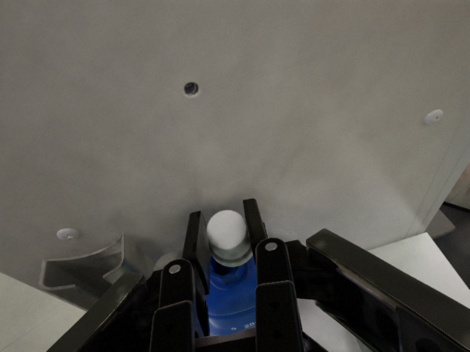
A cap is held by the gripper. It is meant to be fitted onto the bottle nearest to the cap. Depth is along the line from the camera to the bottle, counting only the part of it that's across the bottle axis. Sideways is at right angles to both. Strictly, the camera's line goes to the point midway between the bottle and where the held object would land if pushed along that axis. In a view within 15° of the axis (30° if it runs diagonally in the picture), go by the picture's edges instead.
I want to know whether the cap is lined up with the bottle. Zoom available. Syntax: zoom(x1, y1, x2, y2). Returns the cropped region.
zoom(180, 200, 280, 300)
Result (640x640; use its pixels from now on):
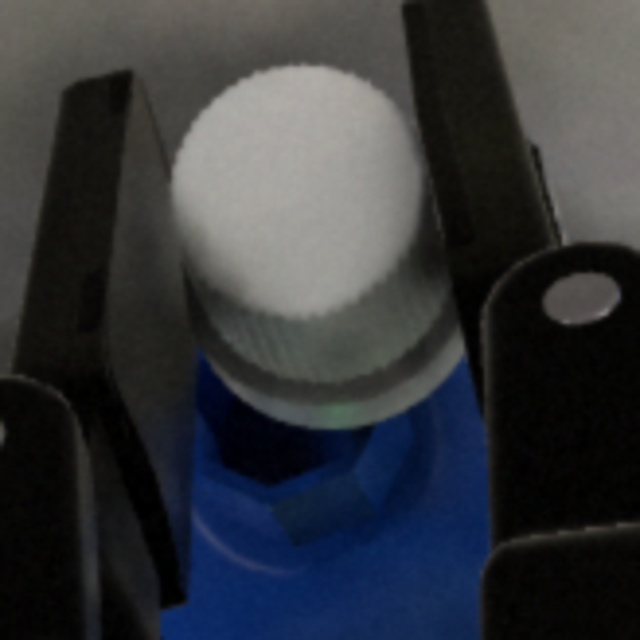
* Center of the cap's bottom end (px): (334, 277)
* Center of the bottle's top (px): (279, 390)
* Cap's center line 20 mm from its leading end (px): (297, 198)
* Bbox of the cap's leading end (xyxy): [188, 134, 485, 430]
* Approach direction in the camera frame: [0.19, 0.60, 0.78]
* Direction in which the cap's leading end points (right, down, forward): [0.13, 0.48, 0.87]
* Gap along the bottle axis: 11 mm
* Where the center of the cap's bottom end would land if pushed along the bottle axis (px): (359, 332)
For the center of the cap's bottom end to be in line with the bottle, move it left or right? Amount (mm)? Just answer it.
Left, 8 mm
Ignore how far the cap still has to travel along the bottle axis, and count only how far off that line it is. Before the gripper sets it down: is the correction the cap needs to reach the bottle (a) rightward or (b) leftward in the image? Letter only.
b
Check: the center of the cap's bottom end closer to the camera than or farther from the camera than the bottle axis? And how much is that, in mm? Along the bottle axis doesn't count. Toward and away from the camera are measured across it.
Farther, 1 mm
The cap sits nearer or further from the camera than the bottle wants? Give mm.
Further, 1 mm.
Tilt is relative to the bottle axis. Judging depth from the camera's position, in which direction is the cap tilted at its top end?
Toward the camera's position
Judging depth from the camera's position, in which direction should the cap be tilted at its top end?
Away from the camera's position
